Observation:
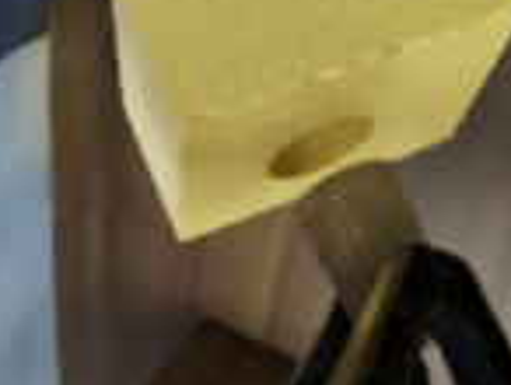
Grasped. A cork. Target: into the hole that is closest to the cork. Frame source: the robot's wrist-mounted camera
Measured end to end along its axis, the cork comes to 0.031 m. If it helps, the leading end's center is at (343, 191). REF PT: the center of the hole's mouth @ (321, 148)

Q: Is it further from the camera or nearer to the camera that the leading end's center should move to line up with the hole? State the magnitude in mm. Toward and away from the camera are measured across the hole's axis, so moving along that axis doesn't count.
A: Further, 12.8 mm

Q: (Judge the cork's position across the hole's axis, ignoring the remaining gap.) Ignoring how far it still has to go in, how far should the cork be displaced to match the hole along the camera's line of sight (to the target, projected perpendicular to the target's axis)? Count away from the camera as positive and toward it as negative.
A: +12.8 mm

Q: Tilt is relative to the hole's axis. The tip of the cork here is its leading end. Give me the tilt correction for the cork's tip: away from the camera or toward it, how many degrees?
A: Toward the camera, 5°

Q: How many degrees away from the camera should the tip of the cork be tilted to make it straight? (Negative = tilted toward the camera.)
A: -5°

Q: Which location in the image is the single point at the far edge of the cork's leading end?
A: (351, 209)

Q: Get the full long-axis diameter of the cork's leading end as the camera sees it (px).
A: 116 px

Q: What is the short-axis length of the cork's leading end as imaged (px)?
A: 41 px

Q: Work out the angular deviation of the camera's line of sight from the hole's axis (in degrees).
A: 71 degrees

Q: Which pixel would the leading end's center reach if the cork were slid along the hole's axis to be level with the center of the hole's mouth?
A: (311, 128)

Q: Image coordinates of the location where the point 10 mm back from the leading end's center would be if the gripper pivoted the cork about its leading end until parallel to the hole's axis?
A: (367, 240)
